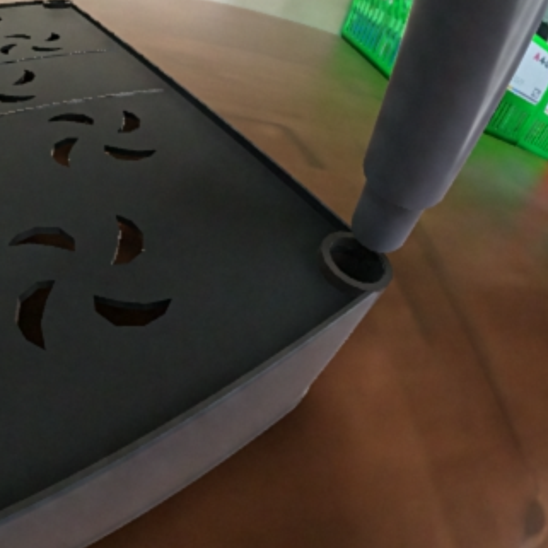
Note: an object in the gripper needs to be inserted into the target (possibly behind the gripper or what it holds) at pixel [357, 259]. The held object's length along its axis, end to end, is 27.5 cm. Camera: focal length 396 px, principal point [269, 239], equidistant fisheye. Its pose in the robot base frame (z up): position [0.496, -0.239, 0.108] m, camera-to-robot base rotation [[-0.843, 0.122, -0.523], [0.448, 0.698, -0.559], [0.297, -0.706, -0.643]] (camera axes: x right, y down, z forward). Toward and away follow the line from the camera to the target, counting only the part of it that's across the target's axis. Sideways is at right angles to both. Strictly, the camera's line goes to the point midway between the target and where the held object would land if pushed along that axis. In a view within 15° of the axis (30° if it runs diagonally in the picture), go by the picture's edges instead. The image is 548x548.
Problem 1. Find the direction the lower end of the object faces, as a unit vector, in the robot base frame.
[-0.35, -0.14, -0.92]
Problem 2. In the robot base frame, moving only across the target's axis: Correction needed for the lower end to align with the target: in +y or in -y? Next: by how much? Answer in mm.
+y, 3 mm
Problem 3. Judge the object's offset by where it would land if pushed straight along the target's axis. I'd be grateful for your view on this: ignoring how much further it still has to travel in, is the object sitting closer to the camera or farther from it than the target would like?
farther
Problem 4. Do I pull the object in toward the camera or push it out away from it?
Pull it in toward the camera, 7 mm.
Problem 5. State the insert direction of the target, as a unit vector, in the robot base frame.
[0.00, 0.00, -1.00]
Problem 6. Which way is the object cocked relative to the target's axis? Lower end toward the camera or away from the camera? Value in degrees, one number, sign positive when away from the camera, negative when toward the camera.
22
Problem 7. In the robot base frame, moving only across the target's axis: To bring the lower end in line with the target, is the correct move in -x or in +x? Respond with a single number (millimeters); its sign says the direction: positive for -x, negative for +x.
-6
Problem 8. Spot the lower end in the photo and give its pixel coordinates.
[379, 226]
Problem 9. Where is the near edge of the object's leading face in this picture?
[366, 248]
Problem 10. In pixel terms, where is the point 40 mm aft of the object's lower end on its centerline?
[449, 74]
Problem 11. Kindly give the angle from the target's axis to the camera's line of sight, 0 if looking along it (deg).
53°
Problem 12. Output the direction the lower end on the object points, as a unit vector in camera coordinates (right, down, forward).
[-0.04, 0.51, 0.86]
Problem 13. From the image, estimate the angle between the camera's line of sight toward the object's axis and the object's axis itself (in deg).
37°
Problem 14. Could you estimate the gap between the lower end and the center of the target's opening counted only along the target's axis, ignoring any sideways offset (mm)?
5 mm
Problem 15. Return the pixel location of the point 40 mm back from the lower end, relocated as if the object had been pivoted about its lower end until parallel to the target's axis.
[475, 58]
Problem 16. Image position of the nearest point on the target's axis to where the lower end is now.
[369, 241]
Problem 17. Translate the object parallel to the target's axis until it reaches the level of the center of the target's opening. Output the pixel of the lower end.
[368, 244]
